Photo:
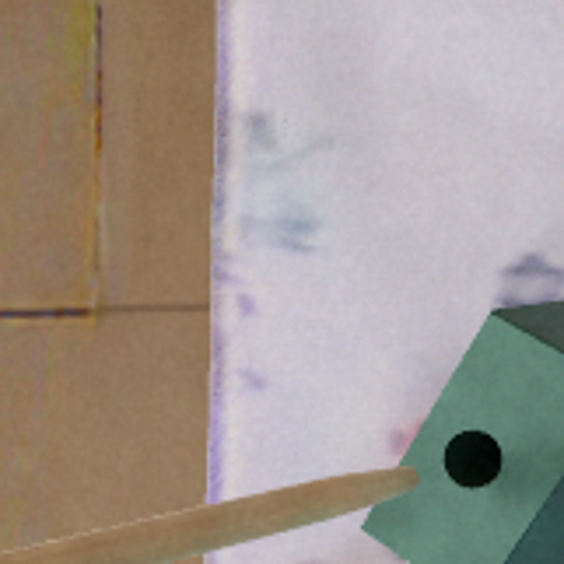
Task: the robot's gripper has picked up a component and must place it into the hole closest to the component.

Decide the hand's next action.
Swing the component's back end 4.2° further from the camera, pivoting on its leading end. Move the component 6.3 mm nearer to the camera. Then slide it straight in.
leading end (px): (409, 478)
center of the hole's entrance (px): (472, 459)
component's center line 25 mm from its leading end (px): (321, 499)
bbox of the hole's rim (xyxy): [443, 430, 502, 488]
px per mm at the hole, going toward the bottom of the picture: 7.1
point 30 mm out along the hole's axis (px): (354, 488)
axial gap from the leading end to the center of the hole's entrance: 5.8 mm
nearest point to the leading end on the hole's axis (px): (451, 464)
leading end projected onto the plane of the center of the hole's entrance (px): (430, 472)
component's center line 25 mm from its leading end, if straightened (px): (309, 502)
